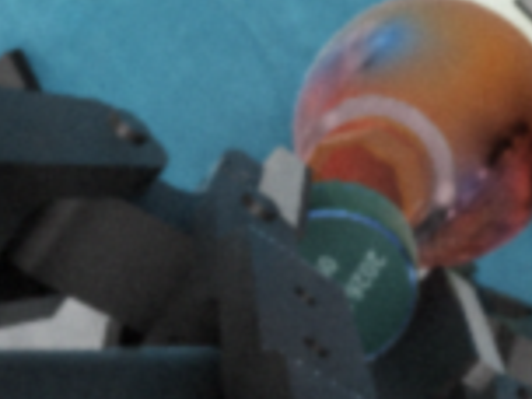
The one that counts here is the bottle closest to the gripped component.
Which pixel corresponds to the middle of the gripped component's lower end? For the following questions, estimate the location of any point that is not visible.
(334, 257)
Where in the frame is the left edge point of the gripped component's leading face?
(253, 255)
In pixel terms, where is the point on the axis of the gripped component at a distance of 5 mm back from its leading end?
(333, 268)
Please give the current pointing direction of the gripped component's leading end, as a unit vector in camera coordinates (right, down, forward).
[0.08, -0.18, 0.98]
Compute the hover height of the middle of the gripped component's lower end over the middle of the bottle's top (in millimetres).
14.9
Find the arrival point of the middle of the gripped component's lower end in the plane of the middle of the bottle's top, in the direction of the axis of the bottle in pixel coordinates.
(362, 231)
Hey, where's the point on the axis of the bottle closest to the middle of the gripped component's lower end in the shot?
(324, 220)
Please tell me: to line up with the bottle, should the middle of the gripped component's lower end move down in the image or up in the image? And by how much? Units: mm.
6.7 mm up
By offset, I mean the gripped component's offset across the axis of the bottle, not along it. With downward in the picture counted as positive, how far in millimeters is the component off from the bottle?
+6.7 mm
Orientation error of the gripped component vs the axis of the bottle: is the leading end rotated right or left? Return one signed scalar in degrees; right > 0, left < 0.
-18
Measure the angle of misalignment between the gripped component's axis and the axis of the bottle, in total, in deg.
18
